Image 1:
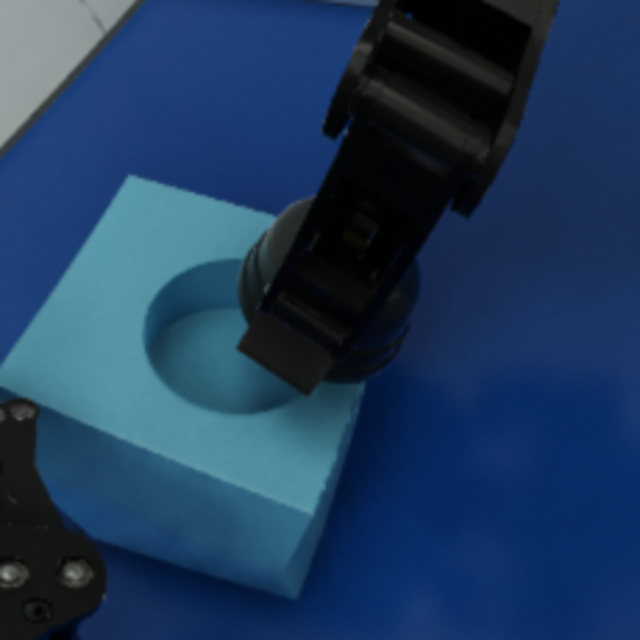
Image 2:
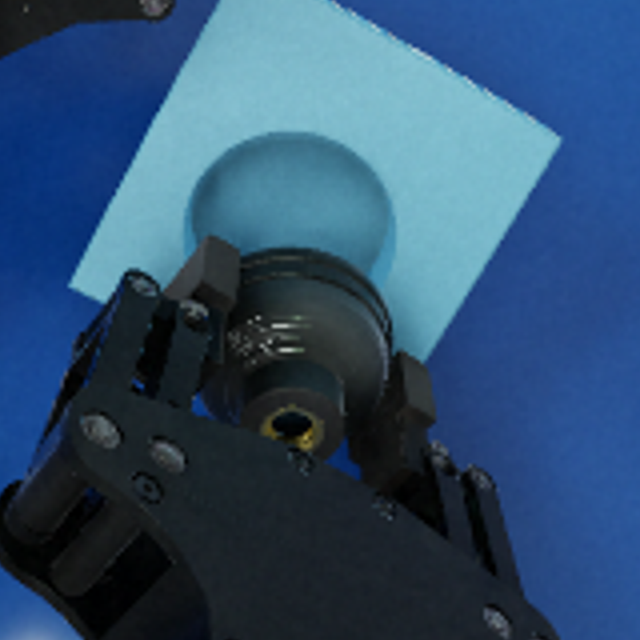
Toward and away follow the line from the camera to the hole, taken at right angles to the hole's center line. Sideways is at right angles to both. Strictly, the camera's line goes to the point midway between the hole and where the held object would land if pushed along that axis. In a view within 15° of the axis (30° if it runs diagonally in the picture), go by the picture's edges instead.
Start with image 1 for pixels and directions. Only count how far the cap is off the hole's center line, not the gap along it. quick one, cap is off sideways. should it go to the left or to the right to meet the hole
to the left
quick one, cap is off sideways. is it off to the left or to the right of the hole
to the right
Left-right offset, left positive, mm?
-17.4 mm
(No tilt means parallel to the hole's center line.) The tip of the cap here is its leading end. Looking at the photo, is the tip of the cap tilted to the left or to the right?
To the left.
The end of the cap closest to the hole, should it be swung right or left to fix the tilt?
It should be swung right.
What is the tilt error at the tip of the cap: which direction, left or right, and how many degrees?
Left, 14°
